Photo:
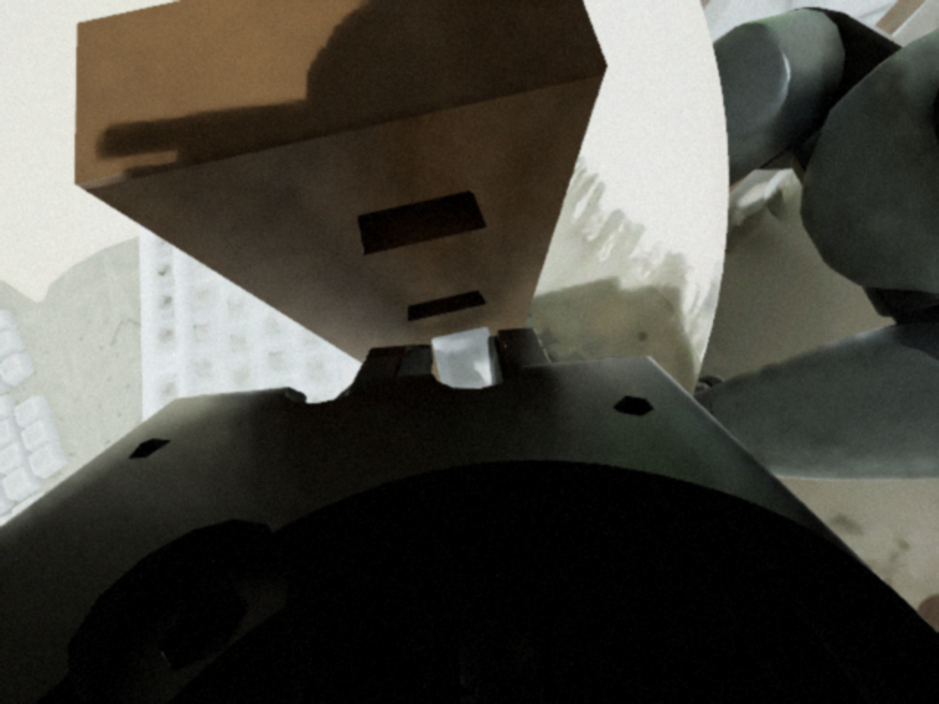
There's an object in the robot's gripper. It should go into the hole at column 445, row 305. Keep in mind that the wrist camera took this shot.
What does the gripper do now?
Swing the object's rear end 26° toward the viewer, pivoting on its leading end. Move the object 1.9 mm to the left and 13.3 mm toward the viewer. Then guide it straight in.
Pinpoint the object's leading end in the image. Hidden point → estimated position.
[459, 334]
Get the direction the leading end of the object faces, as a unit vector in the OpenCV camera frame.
[-0.21, -0.95, -0.21]
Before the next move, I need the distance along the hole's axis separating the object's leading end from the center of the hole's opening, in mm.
3.8 mm
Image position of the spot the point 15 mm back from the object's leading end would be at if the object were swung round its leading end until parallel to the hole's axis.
[471, 388]
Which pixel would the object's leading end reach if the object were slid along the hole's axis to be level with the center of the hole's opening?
[456, 321]
